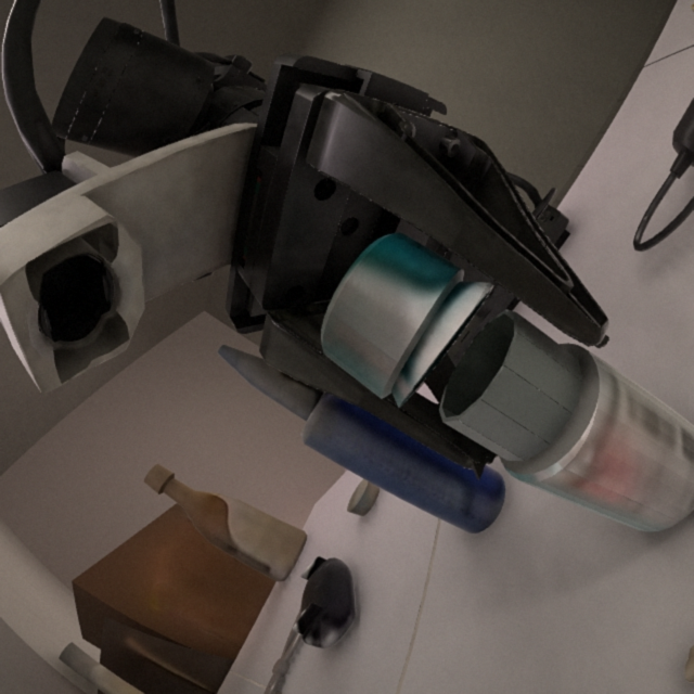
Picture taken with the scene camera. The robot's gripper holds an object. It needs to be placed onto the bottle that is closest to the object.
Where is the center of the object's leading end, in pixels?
[450, 345]
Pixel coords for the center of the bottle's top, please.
[476, 364]
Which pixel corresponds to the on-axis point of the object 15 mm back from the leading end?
[400, 306]
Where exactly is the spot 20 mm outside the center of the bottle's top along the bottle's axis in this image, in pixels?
[405, 319]
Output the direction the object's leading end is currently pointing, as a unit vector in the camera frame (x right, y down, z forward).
[0.75, 0.62, -0.25]
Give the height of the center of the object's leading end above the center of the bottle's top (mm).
7.9
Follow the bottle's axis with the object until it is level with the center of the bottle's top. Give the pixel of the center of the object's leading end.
[476, 362]
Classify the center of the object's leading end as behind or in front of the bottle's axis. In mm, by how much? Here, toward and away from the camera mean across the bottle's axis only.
0.7 mm behind
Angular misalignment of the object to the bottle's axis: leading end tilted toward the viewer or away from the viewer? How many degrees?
15 deg toward
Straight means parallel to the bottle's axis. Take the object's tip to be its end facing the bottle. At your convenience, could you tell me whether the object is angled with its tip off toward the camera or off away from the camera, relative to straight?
Toward
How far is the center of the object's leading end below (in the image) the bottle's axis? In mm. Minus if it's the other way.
-0.5
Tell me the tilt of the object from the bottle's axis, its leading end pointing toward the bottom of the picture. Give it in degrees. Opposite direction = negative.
5
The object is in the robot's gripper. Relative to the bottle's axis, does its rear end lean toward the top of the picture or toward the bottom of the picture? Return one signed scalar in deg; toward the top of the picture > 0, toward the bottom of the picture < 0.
5
